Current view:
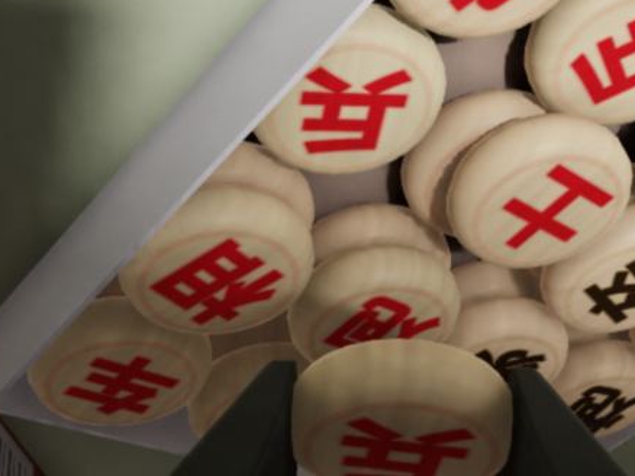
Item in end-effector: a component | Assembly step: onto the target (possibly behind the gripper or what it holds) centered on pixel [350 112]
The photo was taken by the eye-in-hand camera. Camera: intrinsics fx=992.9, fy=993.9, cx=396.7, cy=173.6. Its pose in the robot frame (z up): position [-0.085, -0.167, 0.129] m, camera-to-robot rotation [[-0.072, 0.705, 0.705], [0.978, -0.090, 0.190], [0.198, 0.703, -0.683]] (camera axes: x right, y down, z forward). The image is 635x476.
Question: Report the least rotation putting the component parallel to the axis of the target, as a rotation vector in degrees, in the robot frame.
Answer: [-12, -1, 0]
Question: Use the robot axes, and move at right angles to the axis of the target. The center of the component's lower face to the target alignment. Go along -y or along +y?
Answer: -y
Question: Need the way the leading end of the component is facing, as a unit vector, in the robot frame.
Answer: [-0.02, 0.22, -0.98]
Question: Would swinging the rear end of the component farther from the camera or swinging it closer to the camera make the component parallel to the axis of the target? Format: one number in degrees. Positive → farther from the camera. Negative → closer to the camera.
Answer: 2
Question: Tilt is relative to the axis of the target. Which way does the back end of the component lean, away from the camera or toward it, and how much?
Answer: Toward the camera, 2 degrees.
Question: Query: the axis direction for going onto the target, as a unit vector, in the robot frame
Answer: [0.00, 0.00, -1.00]
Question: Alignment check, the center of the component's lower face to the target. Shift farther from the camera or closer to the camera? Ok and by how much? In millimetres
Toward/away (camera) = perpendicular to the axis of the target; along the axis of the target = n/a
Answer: Closer, 14 mm
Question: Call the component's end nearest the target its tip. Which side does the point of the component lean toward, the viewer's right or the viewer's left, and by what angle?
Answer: The viewer's right, 12°
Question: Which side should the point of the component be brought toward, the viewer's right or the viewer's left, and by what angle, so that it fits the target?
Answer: The viewer's left, 12°
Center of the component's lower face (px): [401, 392]
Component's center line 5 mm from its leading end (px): [401, 431]
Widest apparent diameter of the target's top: 191 px
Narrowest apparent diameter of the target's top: 141 px
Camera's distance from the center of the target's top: 12.9 cm
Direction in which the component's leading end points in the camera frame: [0.02, -0.72, 0.70]
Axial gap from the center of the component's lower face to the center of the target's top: 34 mm
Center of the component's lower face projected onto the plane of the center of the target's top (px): [353, 187]
